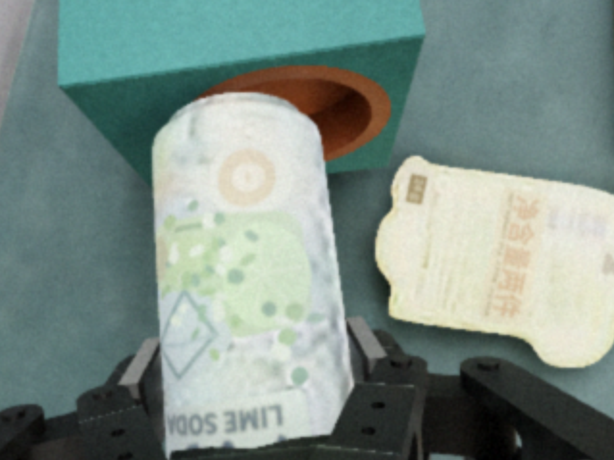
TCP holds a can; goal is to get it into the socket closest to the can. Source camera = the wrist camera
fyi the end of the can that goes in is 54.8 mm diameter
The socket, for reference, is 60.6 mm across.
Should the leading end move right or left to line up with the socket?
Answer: right
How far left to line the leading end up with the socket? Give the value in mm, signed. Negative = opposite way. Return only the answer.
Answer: -17
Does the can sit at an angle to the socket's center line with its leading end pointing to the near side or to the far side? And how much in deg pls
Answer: 1° to the near side
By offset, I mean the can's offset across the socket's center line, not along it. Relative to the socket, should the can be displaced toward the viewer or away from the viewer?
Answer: Away from the viewer
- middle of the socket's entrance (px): (285, 127)
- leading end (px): (235, 126)
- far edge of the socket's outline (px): (285, 163)
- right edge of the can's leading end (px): (302, 119)
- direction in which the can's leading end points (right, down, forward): [-0.10, -0.97, 0.24]
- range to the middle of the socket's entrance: 19.0 cm
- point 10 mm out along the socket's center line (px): (288, 153)
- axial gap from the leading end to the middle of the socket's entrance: 4 mm
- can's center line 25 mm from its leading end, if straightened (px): (241, 197)
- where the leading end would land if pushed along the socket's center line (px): (234, 116)
